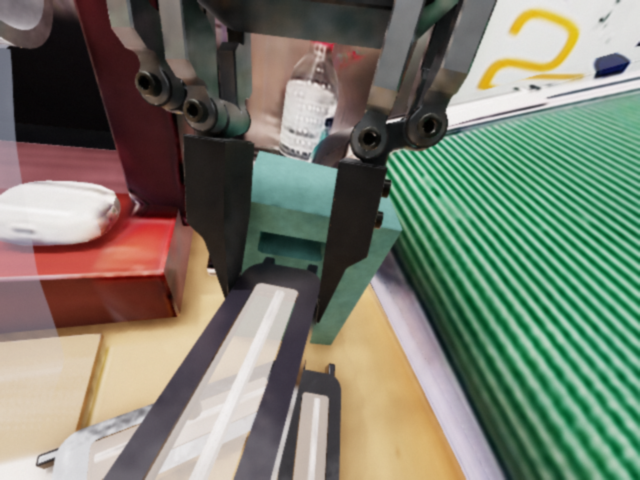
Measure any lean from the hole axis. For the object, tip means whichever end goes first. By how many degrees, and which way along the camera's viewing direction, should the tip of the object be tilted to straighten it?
8° toward the camera
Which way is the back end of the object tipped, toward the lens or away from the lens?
Toward the lens
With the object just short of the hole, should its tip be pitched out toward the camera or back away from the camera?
Out toward the camera
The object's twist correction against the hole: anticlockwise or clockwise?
The twist correction is clockwise.
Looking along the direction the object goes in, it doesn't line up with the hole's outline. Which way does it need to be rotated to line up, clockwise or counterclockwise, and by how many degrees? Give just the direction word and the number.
clockwise 11
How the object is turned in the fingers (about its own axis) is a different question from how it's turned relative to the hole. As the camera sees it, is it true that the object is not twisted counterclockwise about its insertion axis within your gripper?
No
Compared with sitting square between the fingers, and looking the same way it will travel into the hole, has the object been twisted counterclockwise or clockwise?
counterclockwise
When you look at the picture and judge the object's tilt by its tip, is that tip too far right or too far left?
The tip is too far right.
